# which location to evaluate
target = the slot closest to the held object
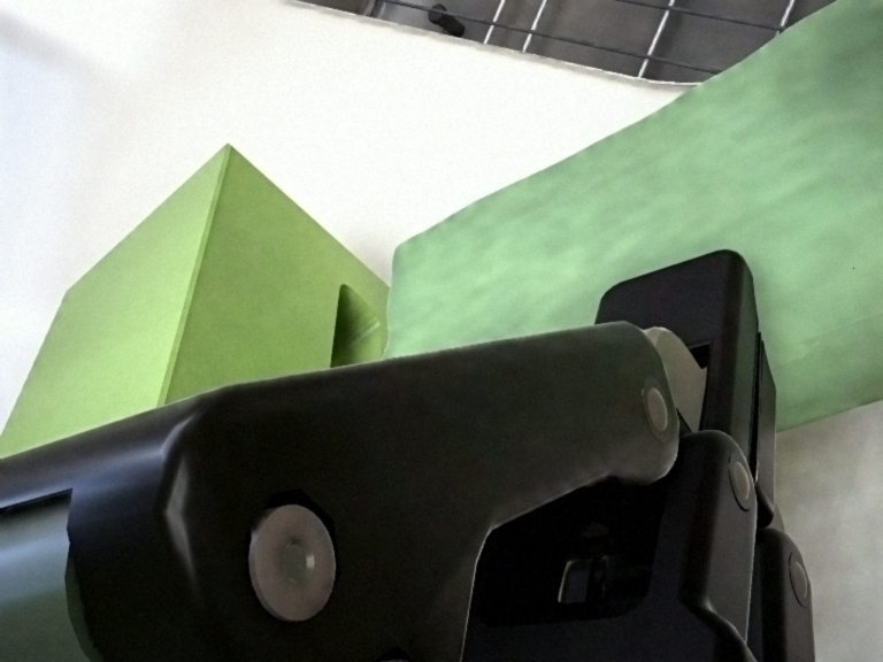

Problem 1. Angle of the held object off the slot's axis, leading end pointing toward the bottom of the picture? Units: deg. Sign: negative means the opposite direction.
-9
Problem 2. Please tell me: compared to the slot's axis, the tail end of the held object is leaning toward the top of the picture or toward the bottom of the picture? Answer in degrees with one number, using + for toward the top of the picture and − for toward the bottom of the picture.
-9
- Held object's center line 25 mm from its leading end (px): (501, 327)
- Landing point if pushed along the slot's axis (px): (353, 407)
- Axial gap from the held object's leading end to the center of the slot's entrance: 8.2 mm
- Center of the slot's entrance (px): (354, 408)
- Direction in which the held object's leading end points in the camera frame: [-0.83, 0.42, 0.37]
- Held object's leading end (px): (385, 384)
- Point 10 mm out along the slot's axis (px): (393, 380)
